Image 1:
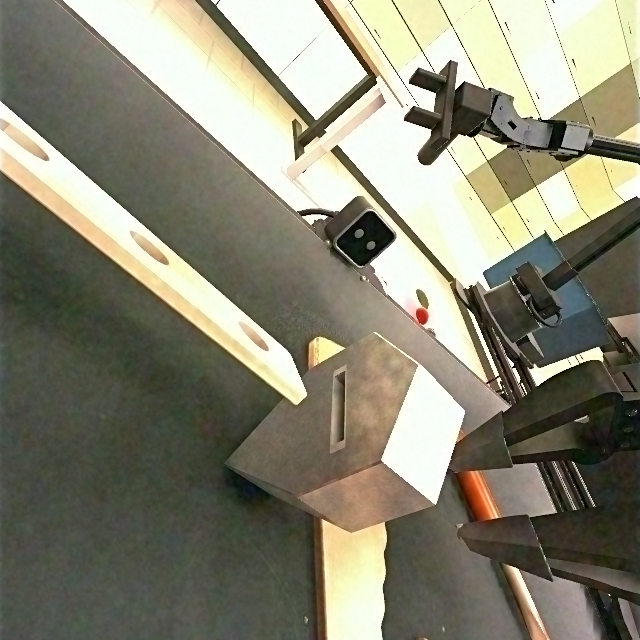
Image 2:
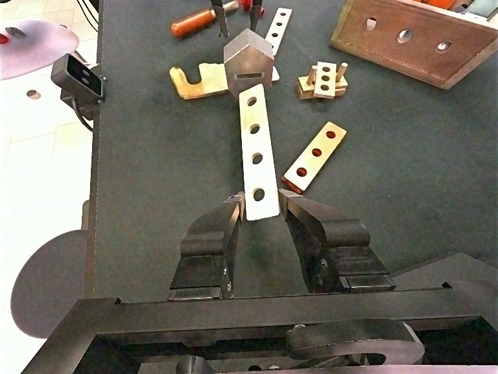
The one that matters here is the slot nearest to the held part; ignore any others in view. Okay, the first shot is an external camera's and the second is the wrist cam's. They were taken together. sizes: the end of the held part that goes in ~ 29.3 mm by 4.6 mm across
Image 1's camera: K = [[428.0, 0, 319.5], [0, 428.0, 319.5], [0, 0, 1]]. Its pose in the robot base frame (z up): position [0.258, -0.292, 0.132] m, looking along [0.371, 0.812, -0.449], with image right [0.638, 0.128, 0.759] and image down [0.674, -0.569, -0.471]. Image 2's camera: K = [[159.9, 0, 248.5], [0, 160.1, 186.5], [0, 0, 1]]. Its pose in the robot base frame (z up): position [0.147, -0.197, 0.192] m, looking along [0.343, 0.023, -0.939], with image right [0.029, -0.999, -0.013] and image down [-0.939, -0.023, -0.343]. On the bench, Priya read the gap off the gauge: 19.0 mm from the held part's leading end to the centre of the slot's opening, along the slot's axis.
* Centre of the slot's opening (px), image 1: [338, 405]
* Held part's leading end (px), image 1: [293, 378]
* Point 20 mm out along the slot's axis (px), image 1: [299, 371]
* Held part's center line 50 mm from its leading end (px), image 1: [168, 273]
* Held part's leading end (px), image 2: [250, 89]
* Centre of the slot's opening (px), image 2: [249, 75]
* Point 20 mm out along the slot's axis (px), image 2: [250, 88]
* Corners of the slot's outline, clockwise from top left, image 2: [236, 74], [262, 72], [261, 77], [237, 78]
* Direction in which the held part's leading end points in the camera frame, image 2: [-0.07, -0.93, 0.35]
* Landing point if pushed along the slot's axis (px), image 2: [249, 78]
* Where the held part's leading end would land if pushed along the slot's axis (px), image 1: [331, 409]
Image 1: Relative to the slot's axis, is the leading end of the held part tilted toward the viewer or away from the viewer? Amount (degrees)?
Away, 1°
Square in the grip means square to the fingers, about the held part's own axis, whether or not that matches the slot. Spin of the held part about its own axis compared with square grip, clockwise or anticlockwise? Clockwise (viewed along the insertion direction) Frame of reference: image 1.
Anticlockwise
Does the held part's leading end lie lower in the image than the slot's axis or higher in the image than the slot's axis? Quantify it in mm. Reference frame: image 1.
Lower, 2.7 mm
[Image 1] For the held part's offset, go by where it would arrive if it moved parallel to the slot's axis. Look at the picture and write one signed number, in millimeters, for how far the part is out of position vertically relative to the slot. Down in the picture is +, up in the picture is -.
+2.7 mm
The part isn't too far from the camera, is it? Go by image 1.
Yes, it is.
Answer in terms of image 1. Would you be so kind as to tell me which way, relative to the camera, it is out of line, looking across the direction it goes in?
Away from the camera
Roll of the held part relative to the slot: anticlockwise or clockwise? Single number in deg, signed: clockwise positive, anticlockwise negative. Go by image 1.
-23
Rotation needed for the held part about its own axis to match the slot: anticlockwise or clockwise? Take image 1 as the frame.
Clockwise
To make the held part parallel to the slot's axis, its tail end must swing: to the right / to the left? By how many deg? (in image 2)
Left, 1°
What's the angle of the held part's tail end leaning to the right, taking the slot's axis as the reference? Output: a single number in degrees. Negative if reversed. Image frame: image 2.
+1
